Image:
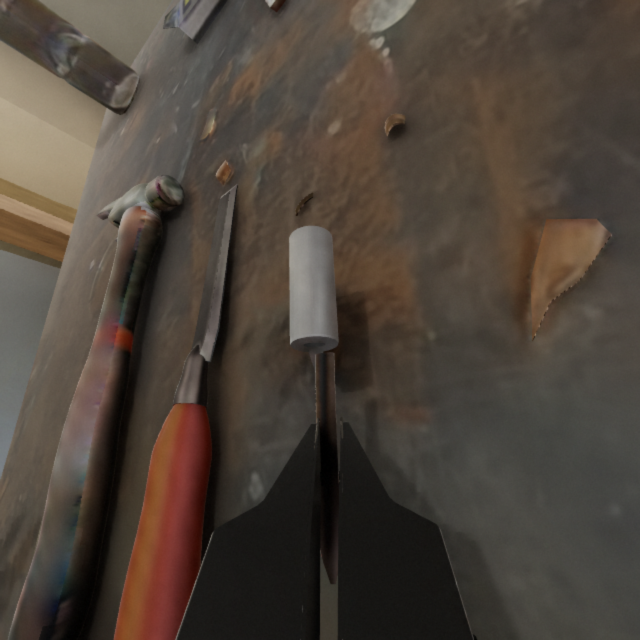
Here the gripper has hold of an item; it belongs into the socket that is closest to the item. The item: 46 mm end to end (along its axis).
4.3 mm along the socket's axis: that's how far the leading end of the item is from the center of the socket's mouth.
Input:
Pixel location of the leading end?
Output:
(324, 353)
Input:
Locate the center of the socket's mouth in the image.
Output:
(314, 344)
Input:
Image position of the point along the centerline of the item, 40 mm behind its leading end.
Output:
(332, 547)
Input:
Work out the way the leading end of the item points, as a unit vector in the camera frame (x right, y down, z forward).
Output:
[-0.03, -0.93, 0.37]
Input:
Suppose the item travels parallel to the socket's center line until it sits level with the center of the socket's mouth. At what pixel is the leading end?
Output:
(323, 336)
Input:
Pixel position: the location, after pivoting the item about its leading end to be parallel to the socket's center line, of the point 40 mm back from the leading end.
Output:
(333, 548)
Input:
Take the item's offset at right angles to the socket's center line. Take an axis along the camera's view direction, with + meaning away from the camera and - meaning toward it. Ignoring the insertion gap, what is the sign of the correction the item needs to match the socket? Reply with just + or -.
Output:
+
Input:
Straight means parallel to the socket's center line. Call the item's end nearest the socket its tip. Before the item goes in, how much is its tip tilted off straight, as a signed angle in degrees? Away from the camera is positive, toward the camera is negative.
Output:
-2°
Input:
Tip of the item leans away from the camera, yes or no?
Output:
No
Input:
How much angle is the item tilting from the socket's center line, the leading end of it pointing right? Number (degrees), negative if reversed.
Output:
0
